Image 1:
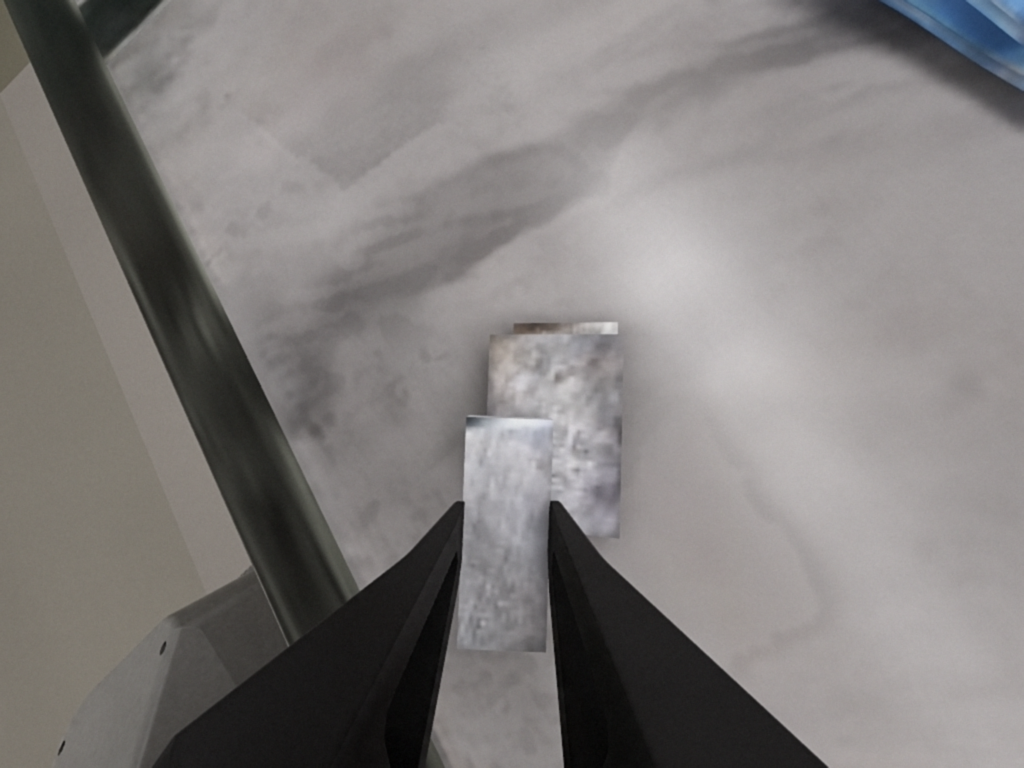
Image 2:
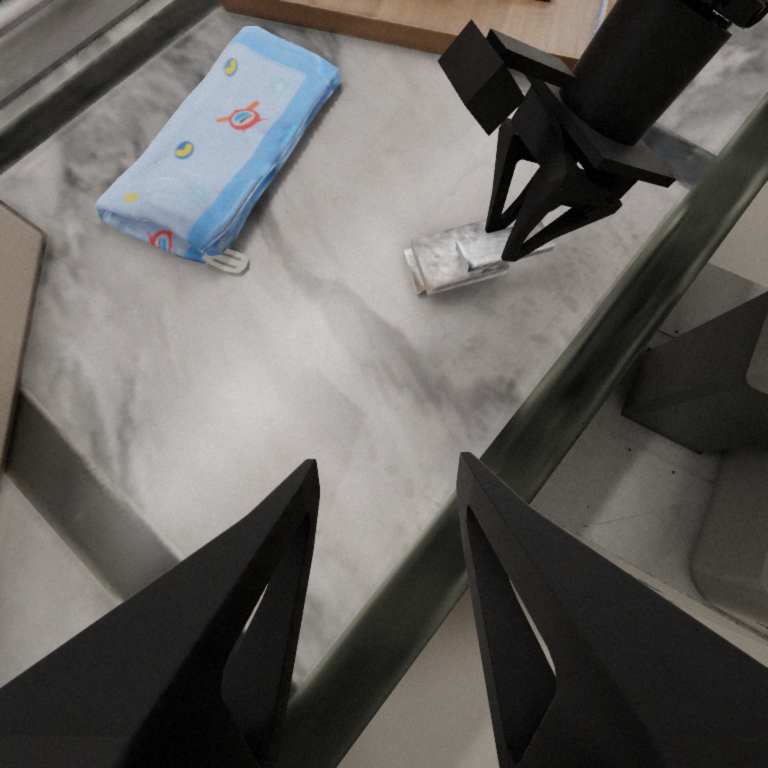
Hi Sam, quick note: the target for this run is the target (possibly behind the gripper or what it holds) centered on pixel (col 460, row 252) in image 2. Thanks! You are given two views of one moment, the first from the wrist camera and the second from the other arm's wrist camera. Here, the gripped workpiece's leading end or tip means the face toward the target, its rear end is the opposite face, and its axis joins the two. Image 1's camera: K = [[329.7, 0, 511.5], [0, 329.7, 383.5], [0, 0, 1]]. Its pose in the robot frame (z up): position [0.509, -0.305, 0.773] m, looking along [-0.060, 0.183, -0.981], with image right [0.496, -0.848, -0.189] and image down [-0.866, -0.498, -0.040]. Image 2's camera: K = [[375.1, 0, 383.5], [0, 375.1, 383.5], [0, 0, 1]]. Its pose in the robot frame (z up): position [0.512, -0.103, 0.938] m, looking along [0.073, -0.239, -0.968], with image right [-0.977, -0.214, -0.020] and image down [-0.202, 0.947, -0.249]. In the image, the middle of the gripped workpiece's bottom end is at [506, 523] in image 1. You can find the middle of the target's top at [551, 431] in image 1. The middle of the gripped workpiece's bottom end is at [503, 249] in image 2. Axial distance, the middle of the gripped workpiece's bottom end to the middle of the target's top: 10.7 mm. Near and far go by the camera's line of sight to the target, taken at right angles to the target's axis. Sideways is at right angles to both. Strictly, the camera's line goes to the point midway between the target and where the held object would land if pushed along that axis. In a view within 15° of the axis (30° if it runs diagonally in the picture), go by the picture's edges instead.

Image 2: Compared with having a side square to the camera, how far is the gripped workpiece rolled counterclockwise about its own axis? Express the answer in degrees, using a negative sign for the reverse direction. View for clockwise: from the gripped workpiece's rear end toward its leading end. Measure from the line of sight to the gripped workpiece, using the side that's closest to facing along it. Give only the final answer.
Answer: 35
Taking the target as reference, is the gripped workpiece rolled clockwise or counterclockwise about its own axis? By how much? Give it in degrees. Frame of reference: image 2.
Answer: 0°
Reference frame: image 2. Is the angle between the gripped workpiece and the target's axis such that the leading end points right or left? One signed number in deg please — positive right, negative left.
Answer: 6
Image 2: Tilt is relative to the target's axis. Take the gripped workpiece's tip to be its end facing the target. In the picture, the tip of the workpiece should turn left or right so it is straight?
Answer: left
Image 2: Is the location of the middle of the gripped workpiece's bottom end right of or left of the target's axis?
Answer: Right
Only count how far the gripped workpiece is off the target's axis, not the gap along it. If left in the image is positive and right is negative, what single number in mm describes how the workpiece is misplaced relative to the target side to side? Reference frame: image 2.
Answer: -33 mm
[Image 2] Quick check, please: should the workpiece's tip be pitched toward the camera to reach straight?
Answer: No
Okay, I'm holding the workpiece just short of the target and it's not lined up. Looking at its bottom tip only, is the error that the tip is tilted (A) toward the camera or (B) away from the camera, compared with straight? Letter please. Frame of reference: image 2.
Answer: A
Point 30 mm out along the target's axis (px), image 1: [544, 442]
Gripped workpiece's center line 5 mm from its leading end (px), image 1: [505, 529]
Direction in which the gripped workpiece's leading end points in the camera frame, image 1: [0.01, 0.03, 1.00]
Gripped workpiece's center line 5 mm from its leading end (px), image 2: [504, 245]
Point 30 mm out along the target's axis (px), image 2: [466, 230]
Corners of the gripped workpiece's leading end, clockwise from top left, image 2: [455, 248], [537, 226], [552, 250], [467, 273]
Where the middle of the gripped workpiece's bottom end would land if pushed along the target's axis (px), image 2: [499, 256]
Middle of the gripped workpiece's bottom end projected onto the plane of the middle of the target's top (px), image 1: [512, 512]
